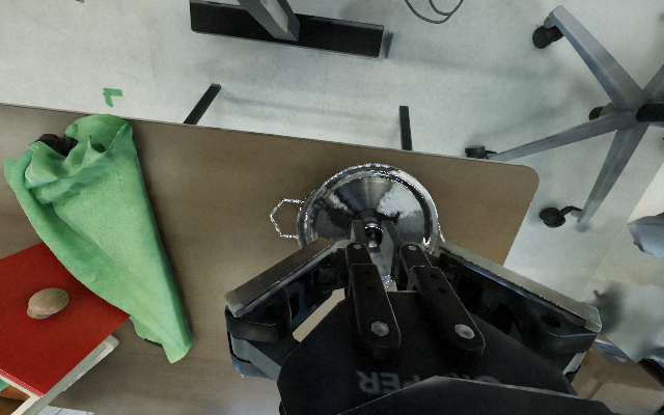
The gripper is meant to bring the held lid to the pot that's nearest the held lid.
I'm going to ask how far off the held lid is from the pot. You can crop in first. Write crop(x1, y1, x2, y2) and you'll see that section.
crop(220, 50, 520, 350)
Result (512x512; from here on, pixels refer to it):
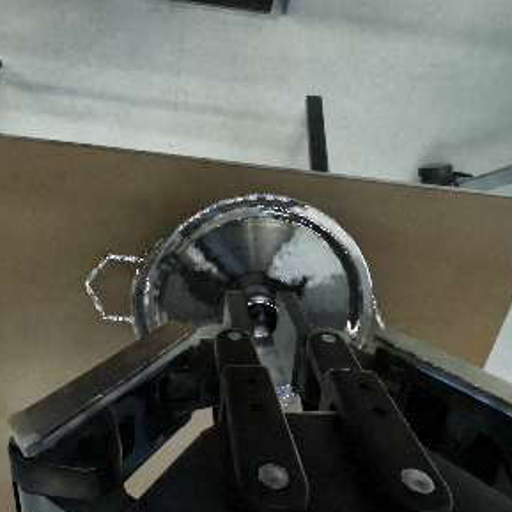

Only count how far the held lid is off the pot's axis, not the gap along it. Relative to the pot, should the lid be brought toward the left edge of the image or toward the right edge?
It should be brought toward the left edge.

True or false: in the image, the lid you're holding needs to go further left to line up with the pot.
True

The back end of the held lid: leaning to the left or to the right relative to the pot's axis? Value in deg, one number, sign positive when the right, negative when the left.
1.8

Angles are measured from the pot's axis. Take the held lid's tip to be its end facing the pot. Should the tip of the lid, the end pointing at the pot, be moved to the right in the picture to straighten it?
Yes

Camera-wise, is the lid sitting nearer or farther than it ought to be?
nearer

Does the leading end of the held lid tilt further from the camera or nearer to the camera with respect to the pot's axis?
further

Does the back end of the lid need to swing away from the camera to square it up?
Yes

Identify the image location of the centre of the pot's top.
(234, 313)

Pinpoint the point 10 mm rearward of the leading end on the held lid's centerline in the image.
(258, 315)

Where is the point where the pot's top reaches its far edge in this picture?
(245, 399)

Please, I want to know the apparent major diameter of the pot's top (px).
213 px

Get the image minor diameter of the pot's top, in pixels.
189 px

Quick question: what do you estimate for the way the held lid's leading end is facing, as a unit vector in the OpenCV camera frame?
[0.06, -0.25, 0.97]

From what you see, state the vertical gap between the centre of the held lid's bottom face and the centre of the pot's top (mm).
10.0 mm
